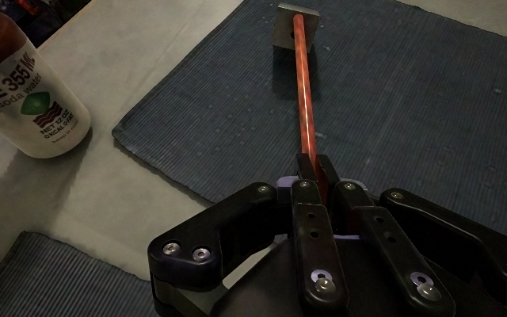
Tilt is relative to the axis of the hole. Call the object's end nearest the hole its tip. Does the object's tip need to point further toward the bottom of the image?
Yes
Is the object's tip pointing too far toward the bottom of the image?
No
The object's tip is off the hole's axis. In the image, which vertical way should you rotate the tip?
Down
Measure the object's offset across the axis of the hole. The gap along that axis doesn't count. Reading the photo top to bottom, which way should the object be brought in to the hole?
Toward the bottom
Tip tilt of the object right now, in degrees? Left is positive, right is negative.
+5°
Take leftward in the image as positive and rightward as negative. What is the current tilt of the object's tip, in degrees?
5°
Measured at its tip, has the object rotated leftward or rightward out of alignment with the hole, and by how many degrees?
Leftward, 5°
